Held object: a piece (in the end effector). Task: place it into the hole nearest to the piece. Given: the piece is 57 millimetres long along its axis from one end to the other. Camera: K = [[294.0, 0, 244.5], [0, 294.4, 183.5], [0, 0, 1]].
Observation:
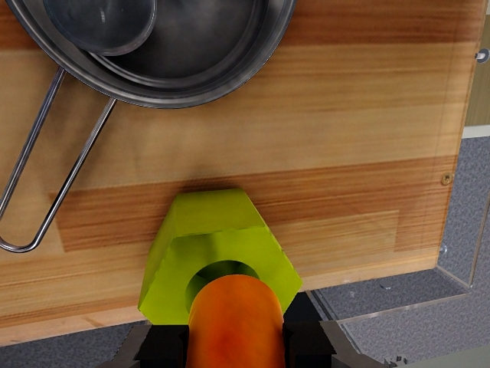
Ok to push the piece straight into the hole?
Not yet. Tilt the piece's rear end 8.2 degrees to the right and 8.2 degrees further from the camera, pivoting on its leading end. Shift the piece 0.0025 m to the left and 0.0057 m further from the camera. Then slide it straight in.
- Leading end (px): (236, 317)
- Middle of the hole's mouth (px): (224, 296)
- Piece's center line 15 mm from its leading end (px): (237, 351)
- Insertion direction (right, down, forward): [-0.20, -0.30, 0.93]
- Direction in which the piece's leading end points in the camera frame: [-0.04, -0.20, 0.98]
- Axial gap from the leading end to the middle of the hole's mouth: 0.0188 m
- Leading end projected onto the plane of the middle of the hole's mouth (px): (228, 282)
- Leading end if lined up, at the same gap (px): (232, 332)
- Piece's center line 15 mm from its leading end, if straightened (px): (246, 355)
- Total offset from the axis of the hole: 0.0063 m
